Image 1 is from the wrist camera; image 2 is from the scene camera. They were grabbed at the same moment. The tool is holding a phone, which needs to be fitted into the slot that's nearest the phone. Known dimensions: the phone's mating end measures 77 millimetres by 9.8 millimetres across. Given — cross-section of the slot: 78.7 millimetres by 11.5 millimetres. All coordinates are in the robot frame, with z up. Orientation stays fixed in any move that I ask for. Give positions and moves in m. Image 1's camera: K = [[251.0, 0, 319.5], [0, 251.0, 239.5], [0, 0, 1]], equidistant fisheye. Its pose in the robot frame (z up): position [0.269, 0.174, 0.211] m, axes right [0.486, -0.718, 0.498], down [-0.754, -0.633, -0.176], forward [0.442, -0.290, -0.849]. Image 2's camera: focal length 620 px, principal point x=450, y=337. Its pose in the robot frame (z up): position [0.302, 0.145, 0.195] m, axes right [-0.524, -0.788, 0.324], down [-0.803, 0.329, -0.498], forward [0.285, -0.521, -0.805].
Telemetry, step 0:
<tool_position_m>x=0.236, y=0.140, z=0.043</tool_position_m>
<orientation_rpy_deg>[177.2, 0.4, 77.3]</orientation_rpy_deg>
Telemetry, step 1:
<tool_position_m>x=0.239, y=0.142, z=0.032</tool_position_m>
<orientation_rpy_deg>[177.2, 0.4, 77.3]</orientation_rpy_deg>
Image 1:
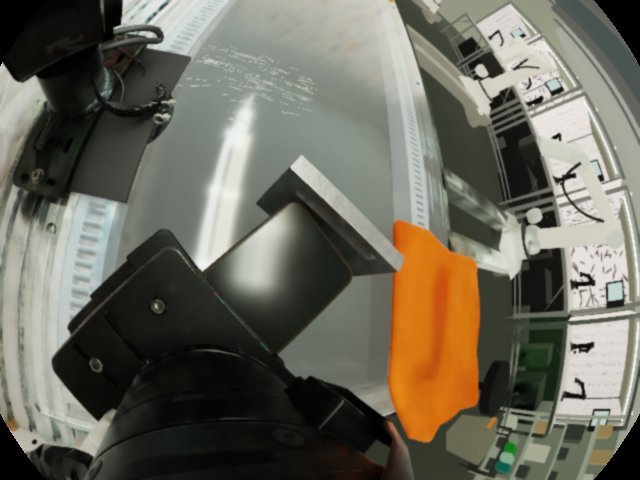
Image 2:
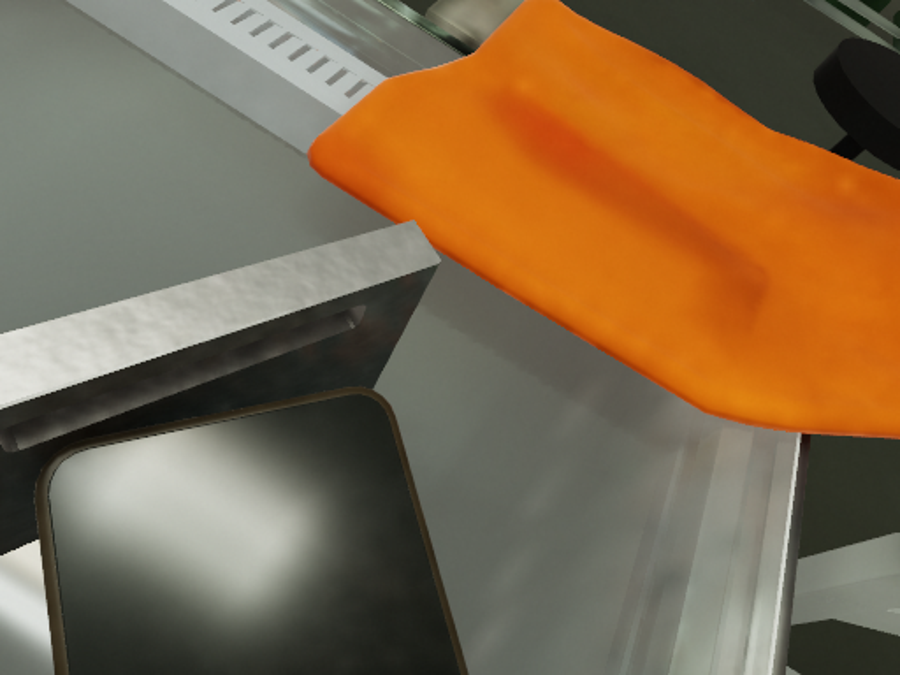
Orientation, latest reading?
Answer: [177.2, 0.4, 77.3]
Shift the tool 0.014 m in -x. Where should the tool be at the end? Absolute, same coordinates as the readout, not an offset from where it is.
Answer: x=0.225, y=0.142, z=0.032
